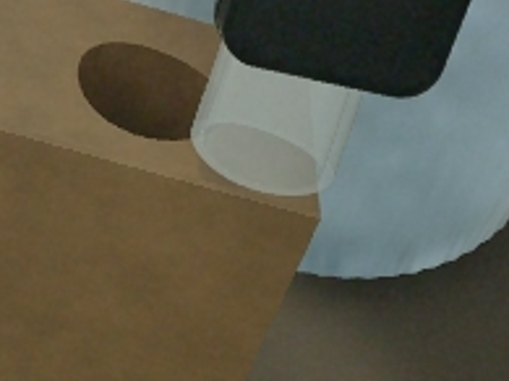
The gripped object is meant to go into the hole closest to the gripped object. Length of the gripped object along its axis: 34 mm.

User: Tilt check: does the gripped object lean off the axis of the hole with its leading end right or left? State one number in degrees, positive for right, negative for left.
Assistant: 3

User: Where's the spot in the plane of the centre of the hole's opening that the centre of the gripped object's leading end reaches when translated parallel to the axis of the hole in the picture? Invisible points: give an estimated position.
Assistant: (252, 175)

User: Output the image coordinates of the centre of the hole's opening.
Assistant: (150, 90)

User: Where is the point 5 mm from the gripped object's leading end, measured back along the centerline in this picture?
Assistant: (274, 115)

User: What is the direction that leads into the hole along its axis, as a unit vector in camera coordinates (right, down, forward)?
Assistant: [-0.28, 0.82, 0.50]

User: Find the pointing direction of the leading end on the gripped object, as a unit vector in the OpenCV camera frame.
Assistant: [-0.26, 0.90, 0.35]

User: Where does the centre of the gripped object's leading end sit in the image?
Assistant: (260, 156)

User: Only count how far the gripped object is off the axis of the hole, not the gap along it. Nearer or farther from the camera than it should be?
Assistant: nearer

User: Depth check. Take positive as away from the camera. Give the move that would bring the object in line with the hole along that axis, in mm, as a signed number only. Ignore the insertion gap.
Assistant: +7.7

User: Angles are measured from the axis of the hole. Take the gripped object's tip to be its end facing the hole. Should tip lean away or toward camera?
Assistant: away

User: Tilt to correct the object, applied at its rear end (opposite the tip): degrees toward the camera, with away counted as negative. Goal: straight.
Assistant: 9°

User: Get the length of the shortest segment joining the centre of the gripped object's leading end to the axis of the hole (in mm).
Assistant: 15.7 mm
